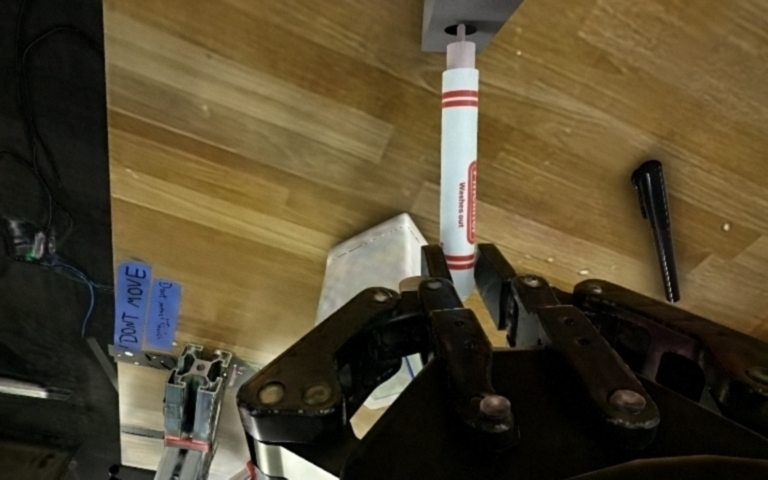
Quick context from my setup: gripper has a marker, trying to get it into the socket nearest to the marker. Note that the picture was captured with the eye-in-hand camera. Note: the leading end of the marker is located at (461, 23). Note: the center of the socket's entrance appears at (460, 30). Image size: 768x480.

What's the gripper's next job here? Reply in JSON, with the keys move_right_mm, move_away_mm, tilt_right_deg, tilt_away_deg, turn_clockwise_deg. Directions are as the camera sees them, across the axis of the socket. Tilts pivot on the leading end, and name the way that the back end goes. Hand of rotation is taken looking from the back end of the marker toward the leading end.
{"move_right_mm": 0.0, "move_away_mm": 7.3, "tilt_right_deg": -4, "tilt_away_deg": -1, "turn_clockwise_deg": 0}
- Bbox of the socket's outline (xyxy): [444, 24, 477, 35]
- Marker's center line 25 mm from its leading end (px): (460, 92)
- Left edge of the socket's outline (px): (444, 30)
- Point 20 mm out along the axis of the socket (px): (456, 82)
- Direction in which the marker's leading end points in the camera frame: [-0.02, -0.98, -0.20]
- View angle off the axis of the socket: 73°
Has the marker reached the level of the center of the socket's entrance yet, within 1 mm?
Yes
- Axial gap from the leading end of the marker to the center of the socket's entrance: 0.0 mm
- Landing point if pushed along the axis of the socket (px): (461, 23)
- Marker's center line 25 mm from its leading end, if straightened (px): (456, 92)
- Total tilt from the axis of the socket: 4°
